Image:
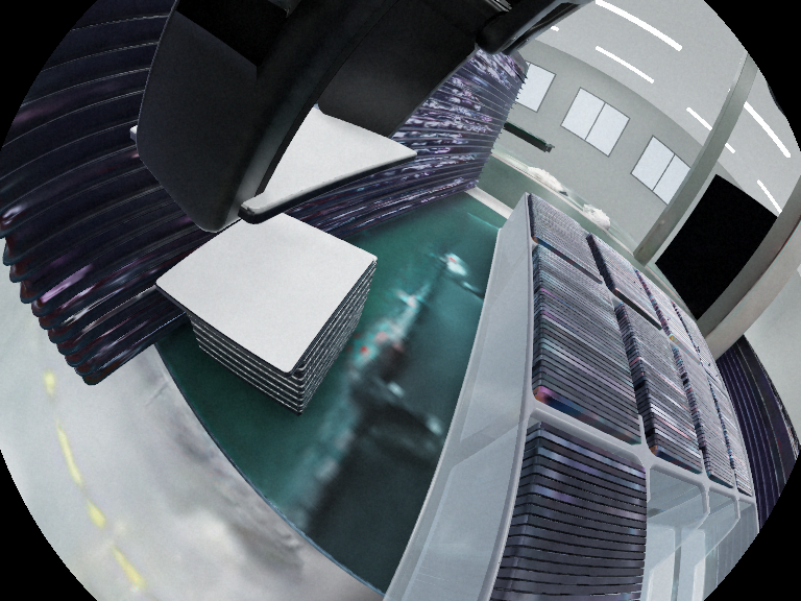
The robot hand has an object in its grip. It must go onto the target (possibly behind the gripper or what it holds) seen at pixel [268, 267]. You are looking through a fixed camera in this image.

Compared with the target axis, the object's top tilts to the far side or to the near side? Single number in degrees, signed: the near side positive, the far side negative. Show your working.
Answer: Leading end at x=275, y=137
10 mm back along its center line: x=284, y=91
If it were straight, that would be at x=283, y=91
The difference has a component of 0.2 px to the near side
At about 0.7 px/mm, that's 0.2 / 0.7 = 0.3 mm
Its top leans asin(0.3 / 10) = 2° that way, so its leading end points to the far side
So: 2
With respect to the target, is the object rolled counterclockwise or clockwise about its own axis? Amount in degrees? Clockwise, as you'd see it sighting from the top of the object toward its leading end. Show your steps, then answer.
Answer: Across its leading end, its midline runs from x=169, y=168 to x=342, y=127
Matched to the target, that would run from x=178, y=173 to x=333, y=123
So it's rolled about 8° clockwise
So: 8 degrees clockwise
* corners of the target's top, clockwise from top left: x=151, y=282, x=262, y=205, x=376, y=258, x=289, y=377
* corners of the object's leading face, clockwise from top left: x=129, y=138, x=285, y=105, x=415, y=161, x=253, y=229
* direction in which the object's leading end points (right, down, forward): [-0.35, 0.65, 0.67]
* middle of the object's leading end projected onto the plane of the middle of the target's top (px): x=265, y=266
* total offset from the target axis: 1.1 mm
